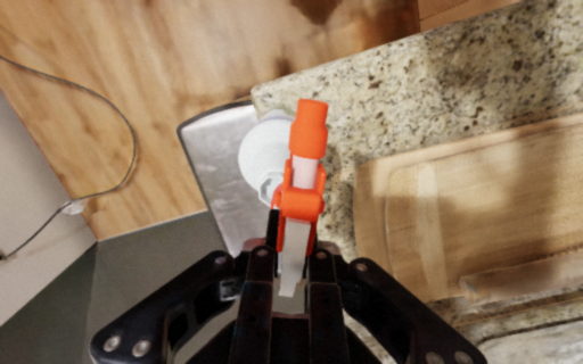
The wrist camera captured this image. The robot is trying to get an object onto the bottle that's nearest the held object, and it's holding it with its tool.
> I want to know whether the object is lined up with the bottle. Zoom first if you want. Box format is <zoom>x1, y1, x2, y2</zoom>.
<zoom>220, 170, 380, 330</zoom>
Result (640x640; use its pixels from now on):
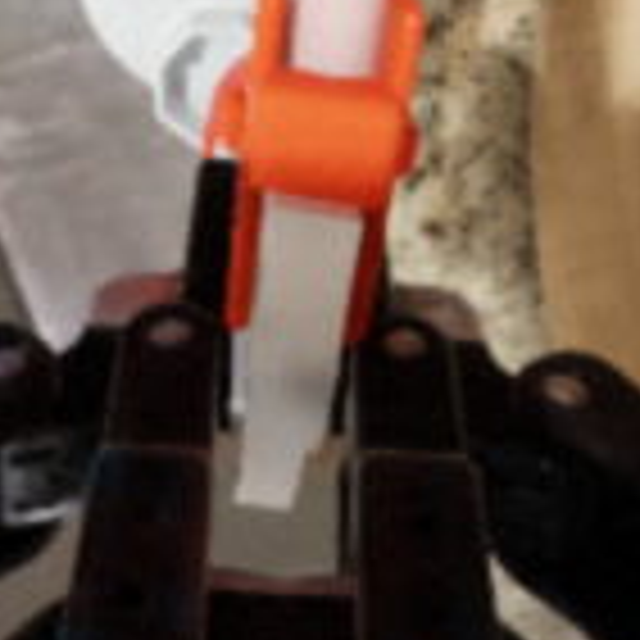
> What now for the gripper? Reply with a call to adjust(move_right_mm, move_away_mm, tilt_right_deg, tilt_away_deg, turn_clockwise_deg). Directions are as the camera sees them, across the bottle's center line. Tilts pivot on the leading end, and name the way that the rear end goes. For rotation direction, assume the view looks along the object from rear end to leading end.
adjust(-14.4, -2.9, 2, 0, 0)
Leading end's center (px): [295, 120]
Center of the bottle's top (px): [221, 89]
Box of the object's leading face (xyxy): [208, 39, 382, 198]
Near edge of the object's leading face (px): [297, 39]
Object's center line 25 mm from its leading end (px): [293, 182]
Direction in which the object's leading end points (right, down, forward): [0.02, -0.36, 0.93]
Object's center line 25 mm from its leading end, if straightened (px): [299, 182]
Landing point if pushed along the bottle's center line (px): [294, 104]
